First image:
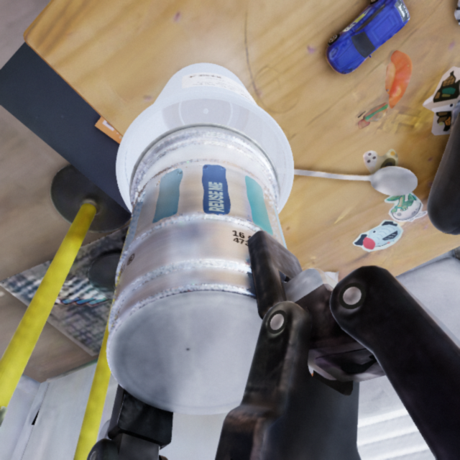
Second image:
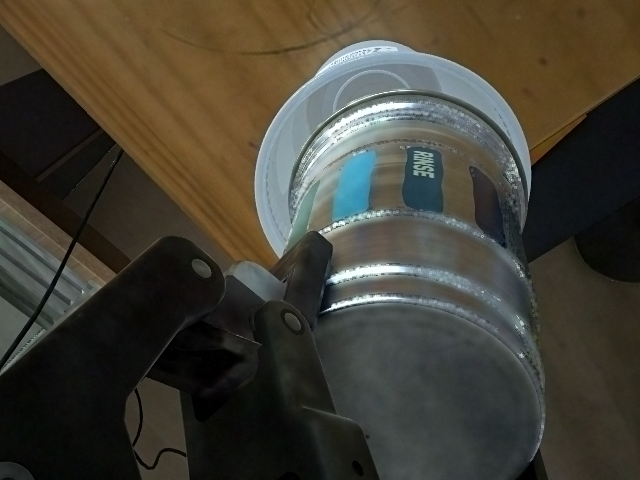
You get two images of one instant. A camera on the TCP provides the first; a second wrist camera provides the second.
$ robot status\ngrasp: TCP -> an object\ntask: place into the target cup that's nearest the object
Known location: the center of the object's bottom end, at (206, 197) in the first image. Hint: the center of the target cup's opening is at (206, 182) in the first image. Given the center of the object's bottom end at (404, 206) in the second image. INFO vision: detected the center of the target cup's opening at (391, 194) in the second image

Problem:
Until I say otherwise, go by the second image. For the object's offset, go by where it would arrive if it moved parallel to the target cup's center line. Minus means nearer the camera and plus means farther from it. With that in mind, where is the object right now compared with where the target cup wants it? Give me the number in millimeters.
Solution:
+1.6 mm
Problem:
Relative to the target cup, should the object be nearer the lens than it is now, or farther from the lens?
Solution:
Nearer
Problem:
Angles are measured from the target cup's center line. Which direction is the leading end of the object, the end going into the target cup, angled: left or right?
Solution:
right
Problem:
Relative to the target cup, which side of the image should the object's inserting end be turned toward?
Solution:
Left
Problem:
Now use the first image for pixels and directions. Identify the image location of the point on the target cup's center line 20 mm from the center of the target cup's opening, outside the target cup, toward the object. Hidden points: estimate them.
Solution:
(206, 198)
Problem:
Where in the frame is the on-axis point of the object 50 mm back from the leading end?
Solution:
(205, 240)
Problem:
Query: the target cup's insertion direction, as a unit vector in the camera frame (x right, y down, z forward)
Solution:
[-0.06, -0.62, 0.78]
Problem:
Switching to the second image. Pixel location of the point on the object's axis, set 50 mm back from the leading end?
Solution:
(402, 266)
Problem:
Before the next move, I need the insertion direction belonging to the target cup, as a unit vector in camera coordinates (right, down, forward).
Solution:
[0.03, -0.44, 0.90]
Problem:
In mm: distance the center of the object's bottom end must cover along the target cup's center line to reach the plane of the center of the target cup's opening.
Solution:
11.8 mm
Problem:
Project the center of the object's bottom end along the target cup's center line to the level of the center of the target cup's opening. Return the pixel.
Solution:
(401, 195)
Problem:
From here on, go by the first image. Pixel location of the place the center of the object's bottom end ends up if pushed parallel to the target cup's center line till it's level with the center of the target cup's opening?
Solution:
(205, 188)
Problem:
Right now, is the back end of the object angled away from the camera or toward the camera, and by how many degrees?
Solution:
Toward the camera, 6 degrees
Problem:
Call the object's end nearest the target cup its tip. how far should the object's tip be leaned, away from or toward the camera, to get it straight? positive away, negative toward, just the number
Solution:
-6°
